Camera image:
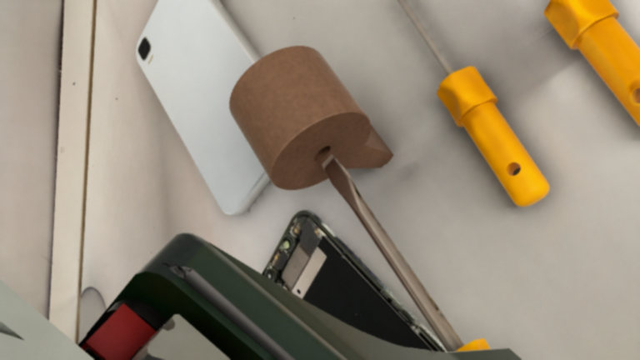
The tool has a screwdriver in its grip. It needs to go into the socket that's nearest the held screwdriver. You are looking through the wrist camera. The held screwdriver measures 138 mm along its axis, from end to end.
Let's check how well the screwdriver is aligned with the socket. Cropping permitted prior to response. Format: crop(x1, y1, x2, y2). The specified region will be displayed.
crop(270, 130, 380, 240)
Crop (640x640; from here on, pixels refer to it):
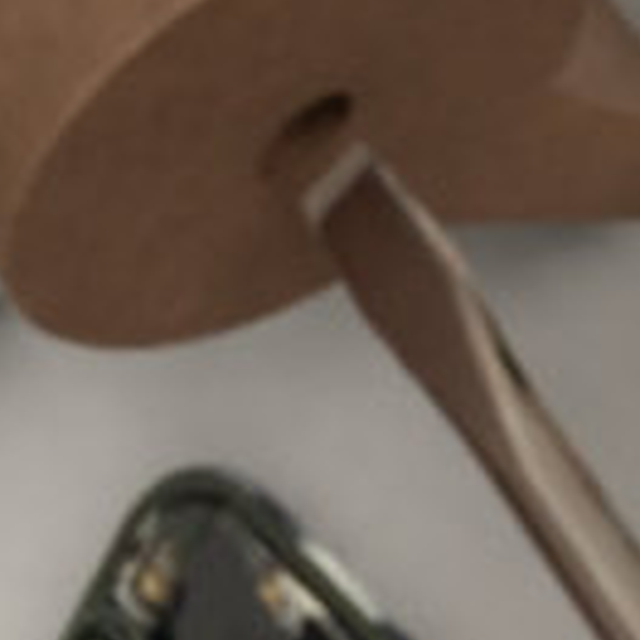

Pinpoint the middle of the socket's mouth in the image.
(304, 136)

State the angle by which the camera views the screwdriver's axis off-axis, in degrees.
58

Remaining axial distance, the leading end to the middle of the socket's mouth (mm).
4 mm

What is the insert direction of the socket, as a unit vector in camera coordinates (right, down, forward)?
[-0.49, -0.75, 0.44]

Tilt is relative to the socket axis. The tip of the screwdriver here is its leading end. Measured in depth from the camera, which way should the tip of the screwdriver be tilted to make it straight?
Toward the camera

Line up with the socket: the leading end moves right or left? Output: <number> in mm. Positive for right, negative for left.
0

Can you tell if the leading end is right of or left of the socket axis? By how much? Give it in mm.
0 mm

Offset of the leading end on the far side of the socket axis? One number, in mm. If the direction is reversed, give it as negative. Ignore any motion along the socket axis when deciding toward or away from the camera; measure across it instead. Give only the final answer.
-1

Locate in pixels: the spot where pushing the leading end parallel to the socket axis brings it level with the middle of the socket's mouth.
(305, 130)

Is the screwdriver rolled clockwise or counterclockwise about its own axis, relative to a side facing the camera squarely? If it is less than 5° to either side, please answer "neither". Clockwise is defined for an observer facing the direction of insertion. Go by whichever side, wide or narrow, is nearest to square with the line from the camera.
Counterclockwise

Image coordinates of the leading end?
(333, 172)

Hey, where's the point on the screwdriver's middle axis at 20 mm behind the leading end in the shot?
(490, 403)

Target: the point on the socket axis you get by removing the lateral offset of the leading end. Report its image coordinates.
(332, 177)

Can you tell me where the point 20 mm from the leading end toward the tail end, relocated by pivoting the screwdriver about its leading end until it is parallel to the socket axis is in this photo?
(494, 412)

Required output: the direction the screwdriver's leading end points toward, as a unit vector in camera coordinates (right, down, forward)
[-0.47, -0.72, 0.50]
